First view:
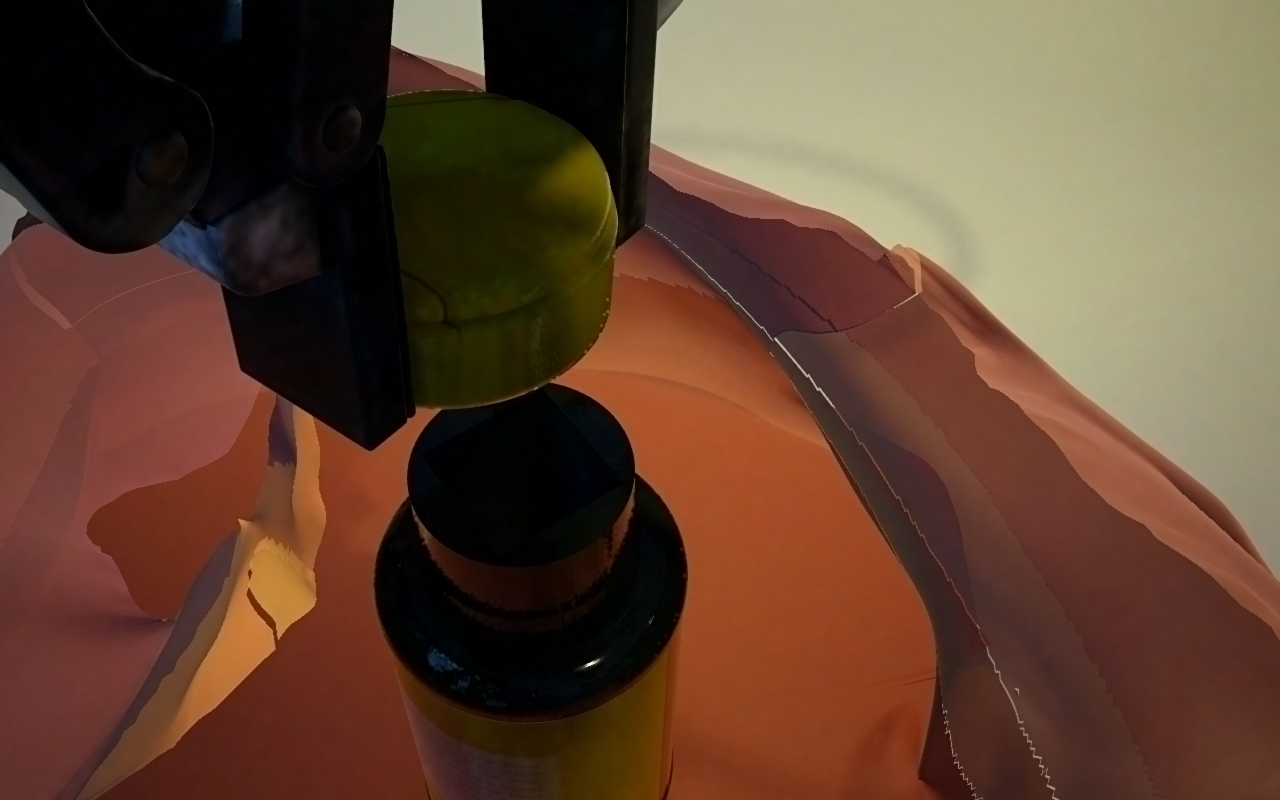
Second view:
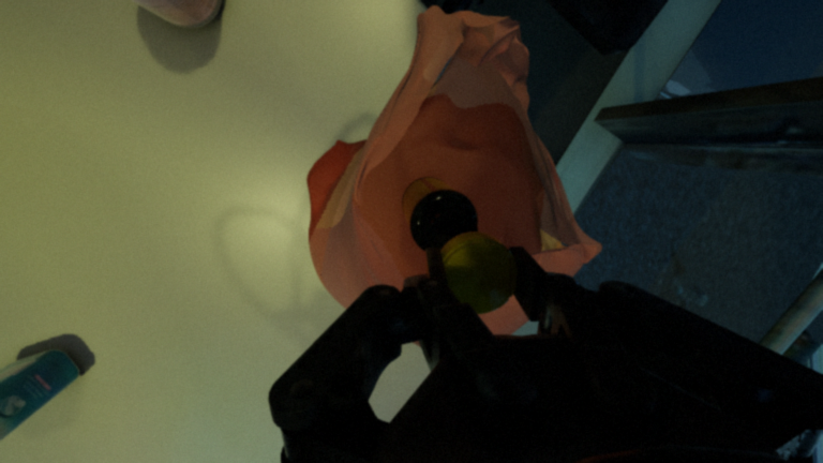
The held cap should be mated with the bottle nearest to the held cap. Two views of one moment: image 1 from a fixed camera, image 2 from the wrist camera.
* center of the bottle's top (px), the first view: (521, 469)
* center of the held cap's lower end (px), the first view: (451, 292)
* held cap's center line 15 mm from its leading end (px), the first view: (442, 195)
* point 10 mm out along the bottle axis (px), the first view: (517, 427)
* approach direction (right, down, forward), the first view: [-0.01, 0.62, 0.79]
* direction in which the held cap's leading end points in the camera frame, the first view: [-0.04, 0.69, 0.73]
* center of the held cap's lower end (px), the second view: (472, 266)
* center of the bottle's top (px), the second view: (453, 235)
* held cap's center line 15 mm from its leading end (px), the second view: (478, 279)
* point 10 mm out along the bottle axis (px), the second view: (457, 240)
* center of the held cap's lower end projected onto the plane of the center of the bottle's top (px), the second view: (456, 245)
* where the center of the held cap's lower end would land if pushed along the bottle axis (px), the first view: (474, 456)

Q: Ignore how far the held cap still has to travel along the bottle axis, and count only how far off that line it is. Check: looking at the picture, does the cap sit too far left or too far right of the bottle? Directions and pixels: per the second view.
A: Too far right

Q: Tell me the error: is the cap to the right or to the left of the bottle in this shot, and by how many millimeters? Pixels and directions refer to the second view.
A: To the right, 2.5 millimeters

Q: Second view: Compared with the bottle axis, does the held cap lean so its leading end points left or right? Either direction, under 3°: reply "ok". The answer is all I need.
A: right

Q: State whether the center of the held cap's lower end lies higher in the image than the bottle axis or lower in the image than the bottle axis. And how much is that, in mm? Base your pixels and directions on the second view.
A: lower, 6.8 mm

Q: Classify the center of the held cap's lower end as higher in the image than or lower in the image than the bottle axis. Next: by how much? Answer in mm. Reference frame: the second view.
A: lower, 6.8 mm

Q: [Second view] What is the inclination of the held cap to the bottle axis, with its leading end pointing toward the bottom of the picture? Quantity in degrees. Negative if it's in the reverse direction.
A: -2

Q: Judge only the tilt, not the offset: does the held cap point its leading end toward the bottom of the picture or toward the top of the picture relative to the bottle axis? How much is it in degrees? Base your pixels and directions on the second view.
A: up, 2°

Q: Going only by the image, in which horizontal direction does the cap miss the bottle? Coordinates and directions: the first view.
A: Leftward

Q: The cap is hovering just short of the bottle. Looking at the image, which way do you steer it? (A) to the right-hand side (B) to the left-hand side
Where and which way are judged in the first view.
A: A
